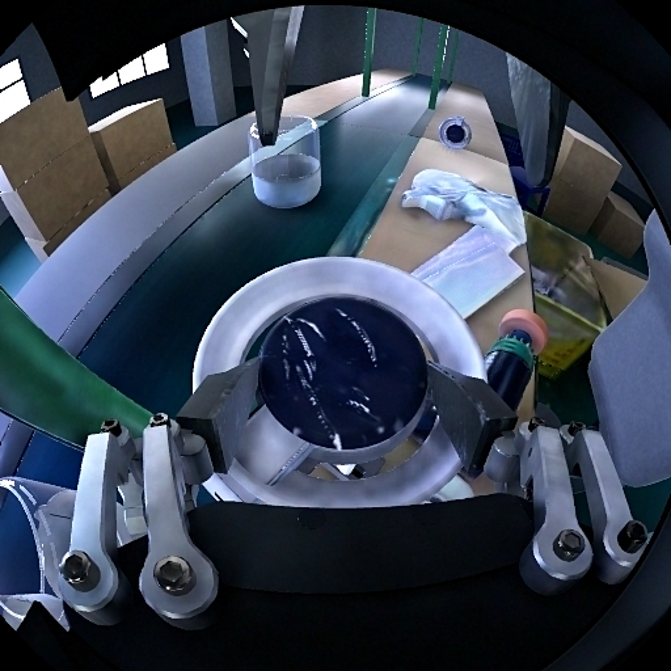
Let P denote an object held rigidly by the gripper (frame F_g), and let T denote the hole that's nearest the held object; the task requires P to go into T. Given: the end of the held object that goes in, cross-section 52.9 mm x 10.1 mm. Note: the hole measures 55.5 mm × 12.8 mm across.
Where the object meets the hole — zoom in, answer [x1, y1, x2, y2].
[270, 380, 410, 520]
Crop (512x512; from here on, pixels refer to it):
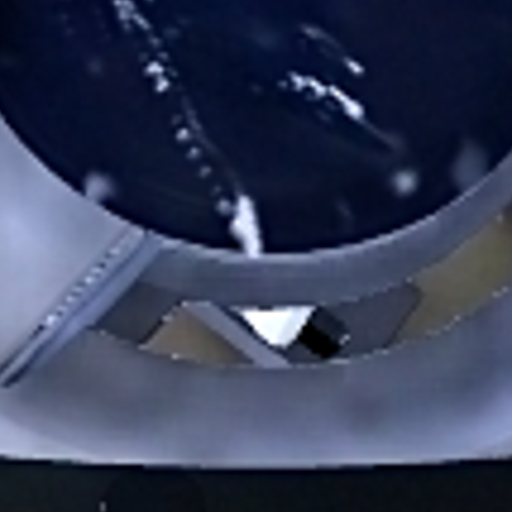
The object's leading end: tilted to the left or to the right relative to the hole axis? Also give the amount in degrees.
1° left
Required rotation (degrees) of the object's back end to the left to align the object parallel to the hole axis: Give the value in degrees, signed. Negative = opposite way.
1
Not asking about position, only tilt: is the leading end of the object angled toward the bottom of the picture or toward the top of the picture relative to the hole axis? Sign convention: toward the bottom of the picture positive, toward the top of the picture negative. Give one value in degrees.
1
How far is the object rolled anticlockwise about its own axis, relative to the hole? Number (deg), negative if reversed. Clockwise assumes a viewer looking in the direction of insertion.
-2
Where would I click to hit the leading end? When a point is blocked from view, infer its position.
(220, 280)
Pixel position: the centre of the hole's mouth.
(267, 292)
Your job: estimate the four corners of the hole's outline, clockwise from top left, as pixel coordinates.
(209, 221), (354, 330), (328, 363), (182, 252)
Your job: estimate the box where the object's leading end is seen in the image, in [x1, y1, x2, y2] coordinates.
[146, 215, 296, 346]
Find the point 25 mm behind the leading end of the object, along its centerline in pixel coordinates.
(223, 261)
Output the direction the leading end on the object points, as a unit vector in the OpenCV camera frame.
[-0.04, 0.57, 0.82]
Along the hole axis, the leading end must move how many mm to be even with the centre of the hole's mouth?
Can't tell exactly from nearly end-on: probably 15 to 50 mm. A look from the side would help.
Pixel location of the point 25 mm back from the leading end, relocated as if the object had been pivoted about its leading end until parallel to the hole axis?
(222, 264)
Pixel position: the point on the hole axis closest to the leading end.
(272, 280)
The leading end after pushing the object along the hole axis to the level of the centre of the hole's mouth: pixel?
(219, 293)
